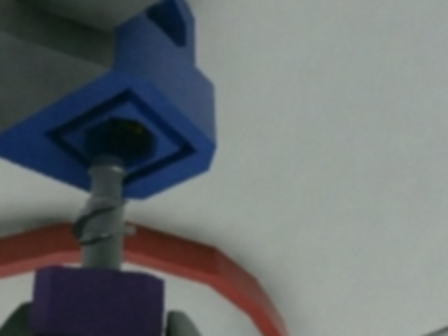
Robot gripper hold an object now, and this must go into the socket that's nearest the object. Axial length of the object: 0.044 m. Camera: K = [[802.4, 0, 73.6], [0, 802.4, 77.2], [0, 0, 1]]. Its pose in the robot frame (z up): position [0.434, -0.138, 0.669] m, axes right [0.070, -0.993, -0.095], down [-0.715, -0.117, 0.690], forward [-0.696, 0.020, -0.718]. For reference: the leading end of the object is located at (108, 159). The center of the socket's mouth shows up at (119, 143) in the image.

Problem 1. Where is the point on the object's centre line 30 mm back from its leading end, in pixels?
(96, 326)

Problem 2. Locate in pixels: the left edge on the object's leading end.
(91, 158)

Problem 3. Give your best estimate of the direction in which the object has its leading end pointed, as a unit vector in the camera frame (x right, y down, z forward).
[0.08, -0.87, 0.48]

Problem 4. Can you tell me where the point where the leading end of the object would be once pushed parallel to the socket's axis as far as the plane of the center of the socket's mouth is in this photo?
(109, 151)

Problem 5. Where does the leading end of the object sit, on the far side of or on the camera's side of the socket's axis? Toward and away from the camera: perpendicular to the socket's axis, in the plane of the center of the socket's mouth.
far side

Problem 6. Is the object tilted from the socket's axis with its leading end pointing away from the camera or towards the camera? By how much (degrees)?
towards, 17 degrees

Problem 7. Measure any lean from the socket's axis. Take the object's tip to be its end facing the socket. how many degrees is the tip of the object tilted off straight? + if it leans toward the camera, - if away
+17°

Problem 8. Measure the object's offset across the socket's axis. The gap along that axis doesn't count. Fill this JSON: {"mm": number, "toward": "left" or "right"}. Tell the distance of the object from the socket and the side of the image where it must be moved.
{"mm": 1.9, "toward": "right"}

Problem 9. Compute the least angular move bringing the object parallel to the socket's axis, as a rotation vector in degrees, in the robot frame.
[-2, 17, 0]

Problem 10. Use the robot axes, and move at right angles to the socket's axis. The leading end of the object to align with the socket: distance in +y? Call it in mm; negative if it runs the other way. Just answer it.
-1.8

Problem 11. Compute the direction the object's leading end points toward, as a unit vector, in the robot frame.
[0.29, 0.03, -0.96]
